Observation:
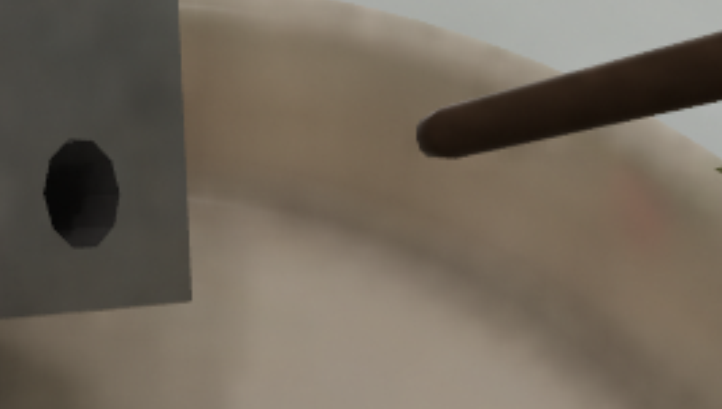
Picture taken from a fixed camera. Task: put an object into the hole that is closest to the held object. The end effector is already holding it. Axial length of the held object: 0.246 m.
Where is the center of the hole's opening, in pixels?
(82, 193)
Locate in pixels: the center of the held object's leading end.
(427, 138)
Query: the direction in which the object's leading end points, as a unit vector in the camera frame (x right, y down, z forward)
[-0.78, 0.20, 0.59]
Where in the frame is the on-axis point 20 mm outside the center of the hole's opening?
(267, 177)
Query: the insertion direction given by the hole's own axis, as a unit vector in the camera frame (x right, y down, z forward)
[-0.83, 0.09, 0.55]
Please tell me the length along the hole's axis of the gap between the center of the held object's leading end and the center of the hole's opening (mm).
32 mm
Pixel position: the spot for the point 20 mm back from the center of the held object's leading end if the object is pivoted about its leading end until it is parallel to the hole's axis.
(675, 114)
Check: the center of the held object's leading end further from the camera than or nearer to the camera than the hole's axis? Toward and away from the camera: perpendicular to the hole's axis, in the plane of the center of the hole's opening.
further
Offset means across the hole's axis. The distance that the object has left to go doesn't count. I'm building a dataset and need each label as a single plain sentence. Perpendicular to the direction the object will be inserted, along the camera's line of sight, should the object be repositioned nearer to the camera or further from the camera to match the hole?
It should be repositioned nearer to the camera.
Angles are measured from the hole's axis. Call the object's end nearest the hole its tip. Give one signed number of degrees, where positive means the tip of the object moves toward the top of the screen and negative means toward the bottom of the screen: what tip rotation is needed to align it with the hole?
7
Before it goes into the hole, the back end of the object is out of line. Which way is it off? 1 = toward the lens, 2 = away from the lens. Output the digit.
1
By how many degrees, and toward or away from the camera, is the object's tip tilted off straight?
3 degrees, away from the camera.
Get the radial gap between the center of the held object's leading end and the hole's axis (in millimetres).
5 mm
